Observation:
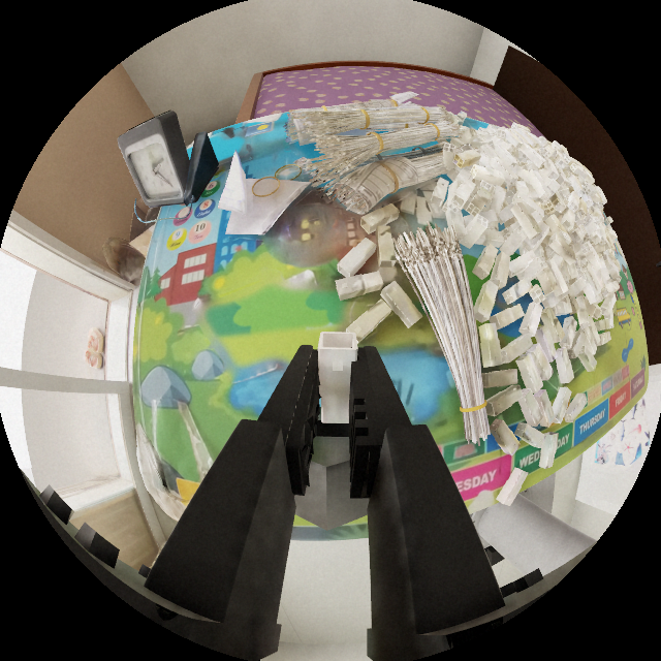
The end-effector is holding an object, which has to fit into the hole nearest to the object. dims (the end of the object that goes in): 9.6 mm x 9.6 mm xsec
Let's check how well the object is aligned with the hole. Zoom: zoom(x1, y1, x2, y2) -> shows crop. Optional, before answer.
zoom(260, 290, 430, 460)
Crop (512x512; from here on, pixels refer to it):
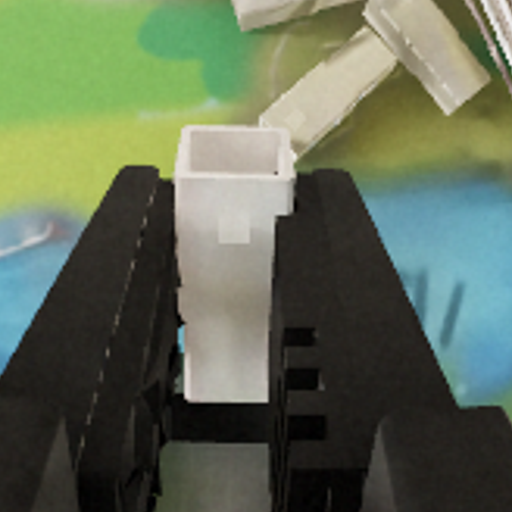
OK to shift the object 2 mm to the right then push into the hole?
No. That move goes the wrong way. Tilt the object's tail end 22° further from the camera, pivoting on its leading end. Move the object 2 mm to the left. Then slide it straight in.
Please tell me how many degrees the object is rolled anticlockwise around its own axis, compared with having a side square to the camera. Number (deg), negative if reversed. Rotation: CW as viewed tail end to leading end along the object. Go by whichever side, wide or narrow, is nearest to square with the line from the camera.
0
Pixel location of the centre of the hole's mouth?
(215, 416)
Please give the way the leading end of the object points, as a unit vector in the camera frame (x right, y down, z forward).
[0.00, 0.91, 0.42]
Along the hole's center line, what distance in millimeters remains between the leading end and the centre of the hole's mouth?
5 mm
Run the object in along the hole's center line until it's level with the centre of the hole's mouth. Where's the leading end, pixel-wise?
(229, 417)
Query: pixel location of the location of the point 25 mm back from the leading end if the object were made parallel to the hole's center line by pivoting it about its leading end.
(231, 132)
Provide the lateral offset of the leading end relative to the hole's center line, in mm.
2 mm
